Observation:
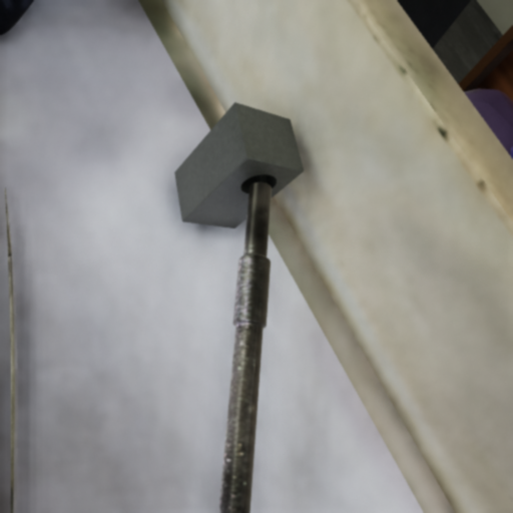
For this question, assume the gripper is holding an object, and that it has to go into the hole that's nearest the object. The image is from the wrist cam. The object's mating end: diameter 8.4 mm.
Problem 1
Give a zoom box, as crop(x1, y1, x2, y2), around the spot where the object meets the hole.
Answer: crop(190, 150, 320, 280)
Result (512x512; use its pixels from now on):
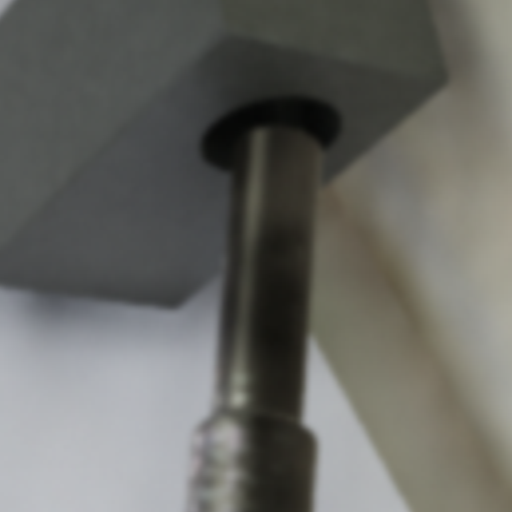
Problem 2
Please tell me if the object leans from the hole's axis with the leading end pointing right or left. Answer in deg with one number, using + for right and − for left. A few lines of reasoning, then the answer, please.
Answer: Leading end at [278, 148]
30 mm back along its center line: [254, 438]
If it were straight, that would be at [344, 434]
The difference has a component of 87.6 px left
At about 11.15 px/mm, that's 87.6 / 11.15 = 7.9 mm
Its back end leans asin(7.9 / 30) = 15° that way, so its leading end points right
=> 15
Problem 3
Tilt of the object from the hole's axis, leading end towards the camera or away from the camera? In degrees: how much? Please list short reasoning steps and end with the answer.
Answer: If it were straight, the object would be seen about 61° from end-on
It's seen about 59° from end-on
Its back end leans 61 - 59 = 2° towards the camera, so its leading end points away from the camera
=> 2° away
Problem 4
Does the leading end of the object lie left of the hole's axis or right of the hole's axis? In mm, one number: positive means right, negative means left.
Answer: 0.5
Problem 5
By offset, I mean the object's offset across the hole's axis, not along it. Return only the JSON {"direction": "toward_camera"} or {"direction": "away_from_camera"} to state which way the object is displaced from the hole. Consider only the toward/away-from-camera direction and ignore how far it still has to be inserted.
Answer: {"direction": "toward_camera"}
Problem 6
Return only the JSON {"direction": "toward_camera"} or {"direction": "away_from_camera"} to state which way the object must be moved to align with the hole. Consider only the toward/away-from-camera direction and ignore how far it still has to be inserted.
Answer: {"direction": "away_from_camera"}
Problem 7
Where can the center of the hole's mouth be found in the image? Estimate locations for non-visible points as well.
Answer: [271, 136]
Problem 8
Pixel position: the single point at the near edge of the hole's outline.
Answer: [262, 100]
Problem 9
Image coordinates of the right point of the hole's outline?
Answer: [341, 120]
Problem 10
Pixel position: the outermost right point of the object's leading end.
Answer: [322, 148]
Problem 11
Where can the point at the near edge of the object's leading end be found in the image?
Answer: [273, 124]
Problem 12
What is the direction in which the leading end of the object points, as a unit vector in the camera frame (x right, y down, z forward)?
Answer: [0.07, -0.92, 0.39]
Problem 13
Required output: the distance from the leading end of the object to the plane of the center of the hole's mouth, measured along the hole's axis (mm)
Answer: 3.0
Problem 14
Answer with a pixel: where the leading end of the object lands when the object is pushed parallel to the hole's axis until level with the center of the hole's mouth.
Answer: [272, 121]
